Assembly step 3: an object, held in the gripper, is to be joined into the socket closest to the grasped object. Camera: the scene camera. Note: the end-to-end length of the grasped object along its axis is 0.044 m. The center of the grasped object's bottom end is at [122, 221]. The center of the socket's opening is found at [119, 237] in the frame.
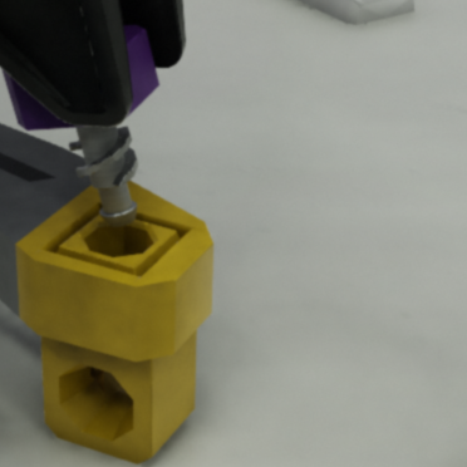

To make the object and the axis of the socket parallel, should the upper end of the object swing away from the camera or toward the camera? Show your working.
Lower end at [122, 221]
10 mm back along its center line: [108, 173]
If it were straight, that would be at [121, 173]
The difference has a component of 2.5 px away from the camera
At about 2.51 px/mm, that's 2.5 / 2.51 = 1.0 mm
Its upper end leans asin(1.0 / 10) = 6° that way, so its lower end points toward the camera
=> Toward

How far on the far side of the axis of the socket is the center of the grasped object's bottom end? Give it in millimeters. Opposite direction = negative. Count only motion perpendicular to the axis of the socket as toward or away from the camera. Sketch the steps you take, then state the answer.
Lower end at [122, 221], socket at [119, 237]
Gap along the axis ≈ 1.8 mm
Pushed straight in, it lands at [122, 230]
Its miss has a component of 7.2 px away from the camera
Scale that way ≈ 2.67 px/mm
Offset = 7.2 / 2.67 = 2.7 mm
=> 2.7
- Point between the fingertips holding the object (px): [82, 80]
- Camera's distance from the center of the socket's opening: 25.2 cm
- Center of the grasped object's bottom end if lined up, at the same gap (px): [118, 229]
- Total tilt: 14°
